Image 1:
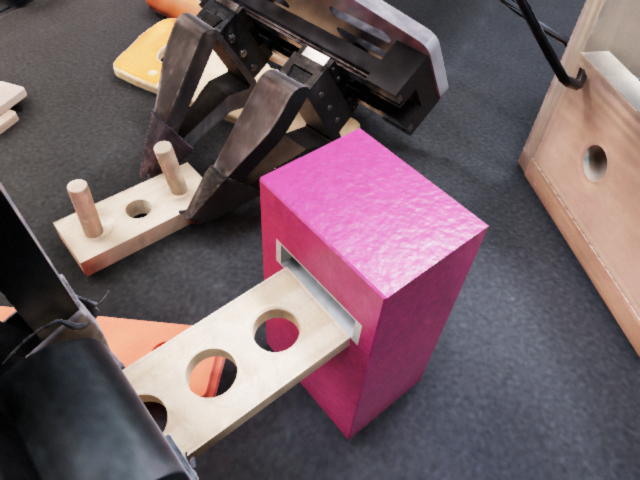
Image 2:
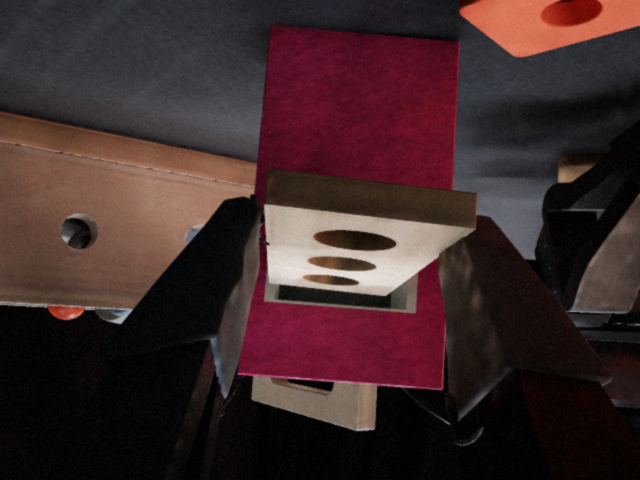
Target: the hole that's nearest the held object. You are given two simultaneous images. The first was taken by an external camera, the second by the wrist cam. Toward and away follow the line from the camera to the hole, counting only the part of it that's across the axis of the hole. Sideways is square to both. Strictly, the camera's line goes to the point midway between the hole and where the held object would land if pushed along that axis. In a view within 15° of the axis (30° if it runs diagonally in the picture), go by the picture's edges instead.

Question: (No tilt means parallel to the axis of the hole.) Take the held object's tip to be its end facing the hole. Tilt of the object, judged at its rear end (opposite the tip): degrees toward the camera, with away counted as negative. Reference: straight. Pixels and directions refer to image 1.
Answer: -5°
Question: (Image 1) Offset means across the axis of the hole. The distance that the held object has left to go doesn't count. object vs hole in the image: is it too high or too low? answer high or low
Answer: low
